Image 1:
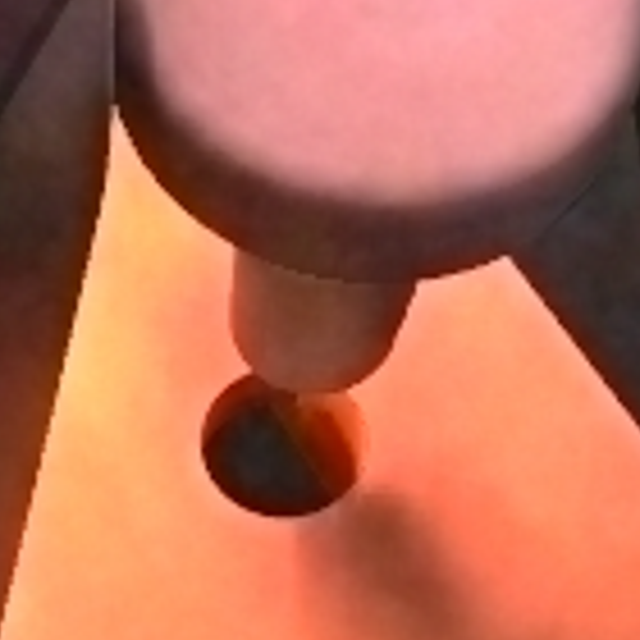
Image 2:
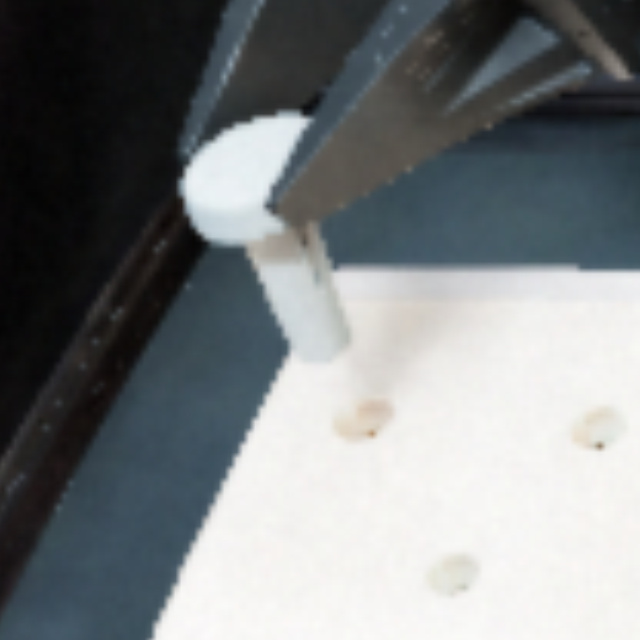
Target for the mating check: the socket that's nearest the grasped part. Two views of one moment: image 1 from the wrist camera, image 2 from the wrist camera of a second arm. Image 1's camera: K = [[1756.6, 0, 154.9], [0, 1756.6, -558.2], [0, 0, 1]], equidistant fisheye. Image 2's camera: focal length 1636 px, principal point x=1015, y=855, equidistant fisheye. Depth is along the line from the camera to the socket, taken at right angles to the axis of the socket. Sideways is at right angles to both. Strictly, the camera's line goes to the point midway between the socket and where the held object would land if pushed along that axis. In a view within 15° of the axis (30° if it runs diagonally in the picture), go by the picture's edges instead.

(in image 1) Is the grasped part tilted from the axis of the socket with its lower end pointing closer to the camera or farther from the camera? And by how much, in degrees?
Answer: Closer, 1°
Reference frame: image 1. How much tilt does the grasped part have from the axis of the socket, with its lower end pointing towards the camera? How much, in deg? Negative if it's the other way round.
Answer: +1
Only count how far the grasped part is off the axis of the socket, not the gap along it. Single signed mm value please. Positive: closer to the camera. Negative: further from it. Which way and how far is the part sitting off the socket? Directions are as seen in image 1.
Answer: -3.0
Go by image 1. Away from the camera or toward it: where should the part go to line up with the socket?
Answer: Toward it
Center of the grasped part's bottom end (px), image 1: x=313, y=320
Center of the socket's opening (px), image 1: x=284, y=441
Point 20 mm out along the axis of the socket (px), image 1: x=298, y=373
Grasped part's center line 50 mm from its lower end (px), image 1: x=380, y=6
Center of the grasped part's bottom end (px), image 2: x=324, y=345
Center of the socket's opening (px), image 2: x=363, y=417
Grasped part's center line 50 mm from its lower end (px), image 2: x=259, y=176
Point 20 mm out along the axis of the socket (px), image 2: x=341, y=357
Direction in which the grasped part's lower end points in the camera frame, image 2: [-0.01, 0.50, 0.87]
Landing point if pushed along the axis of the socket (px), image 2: x=352, y=423
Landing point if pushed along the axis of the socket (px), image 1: x=293, y=413
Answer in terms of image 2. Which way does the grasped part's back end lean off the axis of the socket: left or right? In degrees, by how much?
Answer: Left, 1°
